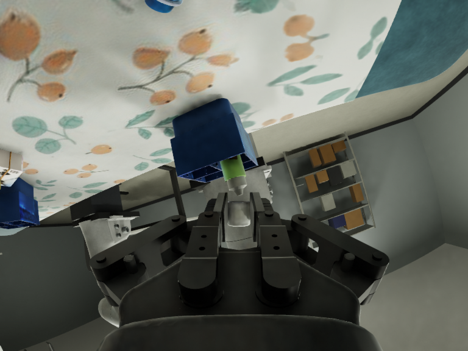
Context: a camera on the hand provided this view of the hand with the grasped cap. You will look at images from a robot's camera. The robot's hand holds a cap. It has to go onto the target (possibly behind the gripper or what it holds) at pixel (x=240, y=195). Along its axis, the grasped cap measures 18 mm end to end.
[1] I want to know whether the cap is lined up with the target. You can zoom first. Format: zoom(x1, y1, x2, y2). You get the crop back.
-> zoom(200, 150, 300, 250)
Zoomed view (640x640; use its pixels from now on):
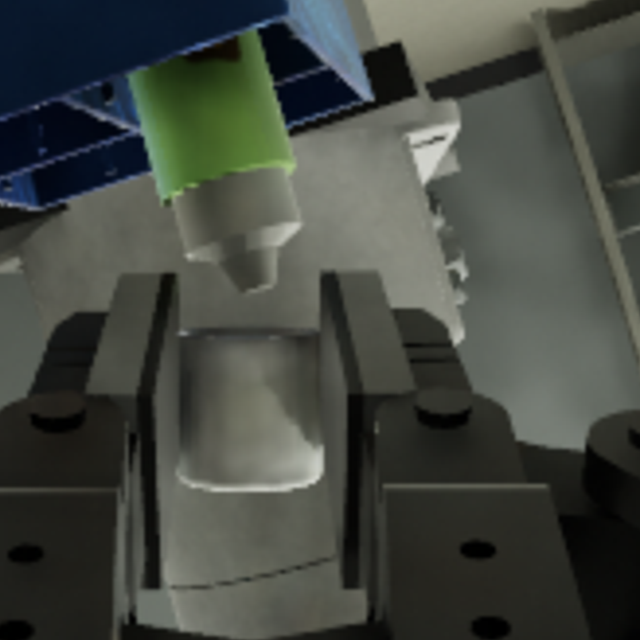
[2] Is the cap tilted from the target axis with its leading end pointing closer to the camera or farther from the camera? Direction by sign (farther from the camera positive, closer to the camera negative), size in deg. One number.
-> -8
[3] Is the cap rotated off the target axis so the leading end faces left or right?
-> Right
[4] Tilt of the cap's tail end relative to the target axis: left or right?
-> Left
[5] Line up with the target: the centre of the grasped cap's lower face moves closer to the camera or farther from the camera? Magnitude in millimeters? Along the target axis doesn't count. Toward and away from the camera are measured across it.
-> Can't tell exactly from this view: probably between 14 mm closer and 9 mm farther. I'd look again from closer, or from another side.
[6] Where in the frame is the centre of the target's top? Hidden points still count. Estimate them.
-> x=257, y=289
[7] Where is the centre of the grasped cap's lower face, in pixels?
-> x=248, y=331
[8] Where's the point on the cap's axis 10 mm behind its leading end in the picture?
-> x=249, y=412
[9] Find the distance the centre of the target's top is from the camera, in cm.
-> 16.7 cm
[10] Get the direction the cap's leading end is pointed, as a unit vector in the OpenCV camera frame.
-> [-0.01, -1.00, 0.05]
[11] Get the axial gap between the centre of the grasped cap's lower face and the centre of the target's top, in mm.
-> 5
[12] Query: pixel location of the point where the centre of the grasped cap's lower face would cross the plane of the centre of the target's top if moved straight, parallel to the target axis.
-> x=237, y=291
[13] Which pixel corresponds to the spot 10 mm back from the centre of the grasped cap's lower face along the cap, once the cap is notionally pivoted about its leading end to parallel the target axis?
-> x=270, y=410
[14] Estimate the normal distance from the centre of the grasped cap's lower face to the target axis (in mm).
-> 6
